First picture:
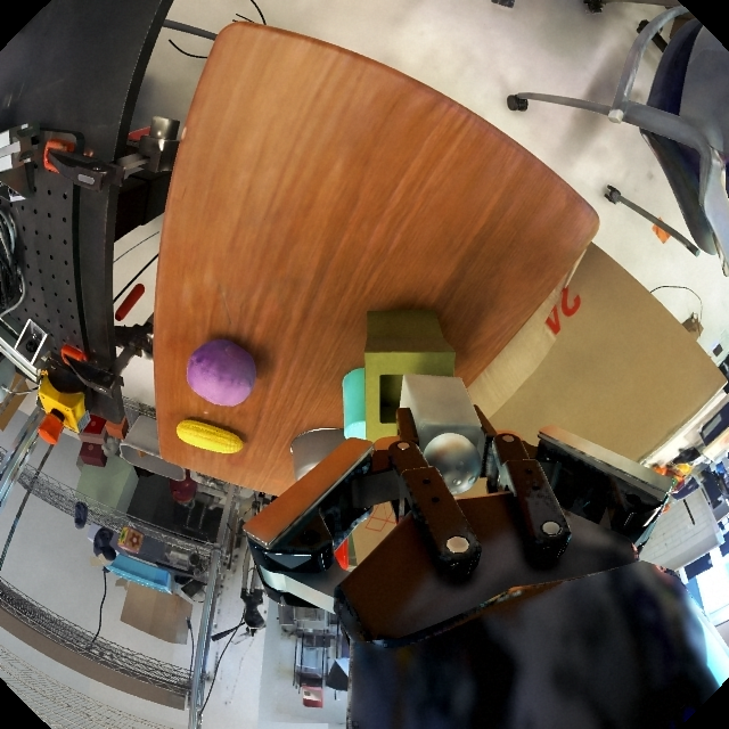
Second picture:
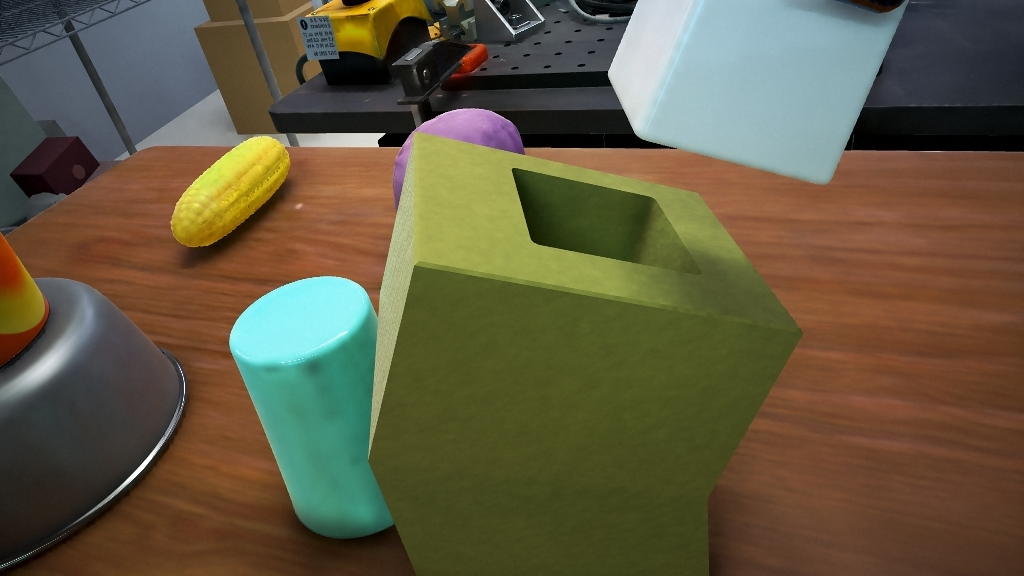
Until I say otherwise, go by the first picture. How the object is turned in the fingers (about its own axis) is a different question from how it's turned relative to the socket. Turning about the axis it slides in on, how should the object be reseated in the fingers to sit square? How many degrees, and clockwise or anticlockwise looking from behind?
6 degrees anticlockwise

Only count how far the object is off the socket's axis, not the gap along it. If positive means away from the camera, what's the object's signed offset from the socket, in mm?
-6 mm

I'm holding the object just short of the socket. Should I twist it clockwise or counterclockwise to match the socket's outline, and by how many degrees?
Counterclockwise, 5 degrees.

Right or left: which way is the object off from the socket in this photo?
It's off to the right.

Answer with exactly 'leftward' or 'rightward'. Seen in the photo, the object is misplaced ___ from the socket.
rightward

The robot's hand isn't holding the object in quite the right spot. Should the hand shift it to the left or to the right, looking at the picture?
It should shift it to the left.
